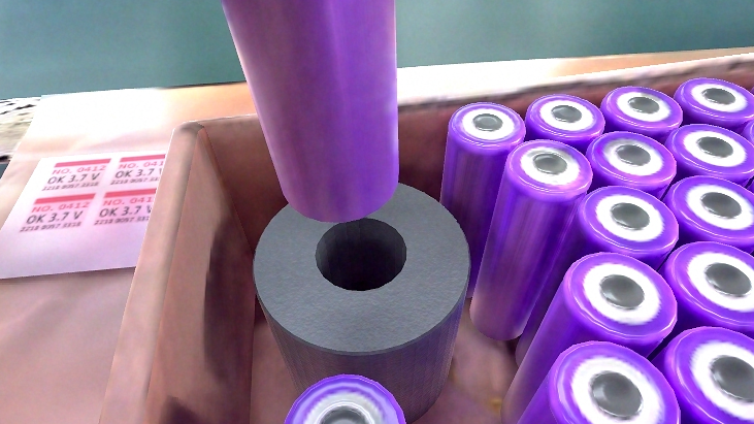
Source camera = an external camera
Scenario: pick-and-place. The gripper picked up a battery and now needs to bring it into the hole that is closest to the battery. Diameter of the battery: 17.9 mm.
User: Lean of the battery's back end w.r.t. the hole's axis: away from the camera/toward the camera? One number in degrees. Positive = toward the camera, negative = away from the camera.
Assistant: 3.6
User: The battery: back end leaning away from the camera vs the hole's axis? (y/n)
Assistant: No
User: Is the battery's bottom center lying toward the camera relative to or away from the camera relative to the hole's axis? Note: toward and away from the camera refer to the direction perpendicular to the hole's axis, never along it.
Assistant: Toward
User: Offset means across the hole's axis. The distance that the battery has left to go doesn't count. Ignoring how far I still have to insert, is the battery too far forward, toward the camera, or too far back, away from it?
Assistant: It's too far forward.
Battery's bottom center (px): (340, 180)
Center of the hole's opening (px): (360, 252)
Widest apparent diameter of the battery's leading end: 117 px
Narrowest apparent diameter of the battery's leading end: 85 px
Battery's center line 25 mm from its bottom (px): (315, 29)
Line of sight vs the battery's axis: 43.1°
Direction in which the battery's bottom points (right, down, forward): [0.07, 0.60, 0.79]
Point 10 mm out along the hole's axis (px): (358, 222)
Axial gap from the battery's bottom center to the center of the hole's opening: 33.2 mm
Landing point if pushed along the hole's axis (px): (354, 295)
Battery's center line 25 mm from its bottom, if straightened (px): (322, 22)
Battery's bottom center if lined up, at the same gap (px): (351, 133)
